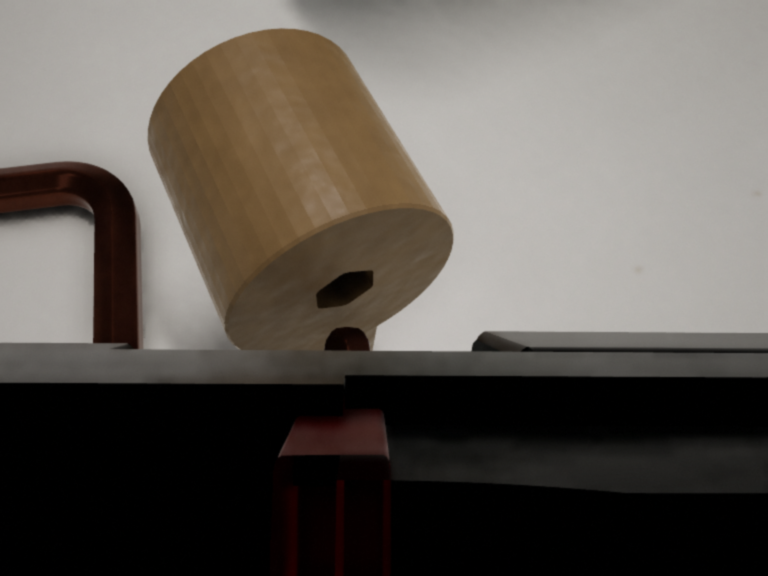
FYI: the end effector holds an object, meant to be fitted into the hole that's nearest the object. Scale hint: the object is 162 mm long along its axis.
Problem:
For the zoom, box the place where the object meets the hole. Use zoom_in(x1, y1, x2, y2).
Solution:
zoom_in(290, 240, 440, 390)
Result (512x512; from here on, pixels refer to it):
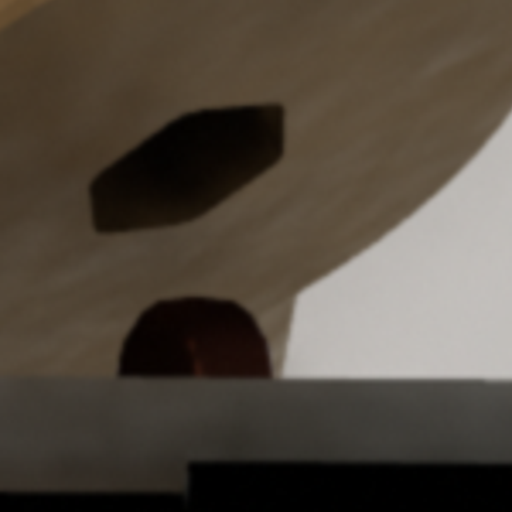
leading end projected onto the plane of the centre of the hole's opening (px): [154, 219]

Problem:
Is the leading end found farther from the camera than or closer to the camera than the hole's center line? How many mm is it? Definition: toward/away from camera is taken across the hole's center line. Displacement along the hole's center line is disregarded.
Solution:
farther, 3.3 mm
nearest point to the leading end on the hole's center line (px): [233, 257]
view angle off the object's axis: 78°
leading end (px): [197, 305]
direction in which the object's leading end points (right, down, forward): [0.01, -0.96, 0.26]
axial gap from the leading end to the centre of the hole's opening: 5.4 mm
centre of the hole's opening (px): [188, 169]

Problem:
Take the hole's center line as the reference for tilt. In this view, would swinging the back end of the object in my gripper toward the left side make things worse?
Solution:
Yes

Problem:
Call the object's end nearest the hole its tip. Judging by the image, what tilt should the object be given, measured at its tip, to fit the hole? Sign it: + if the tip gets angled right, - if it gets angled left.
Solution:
-28°

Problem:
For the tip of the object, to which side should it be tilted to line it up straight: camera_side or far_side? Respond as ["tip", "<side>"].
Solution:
["tip", "far_side"]

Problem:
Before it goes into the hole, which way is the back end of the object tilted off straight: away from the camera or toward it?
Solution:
The back end is tilted 10° away from the camera.
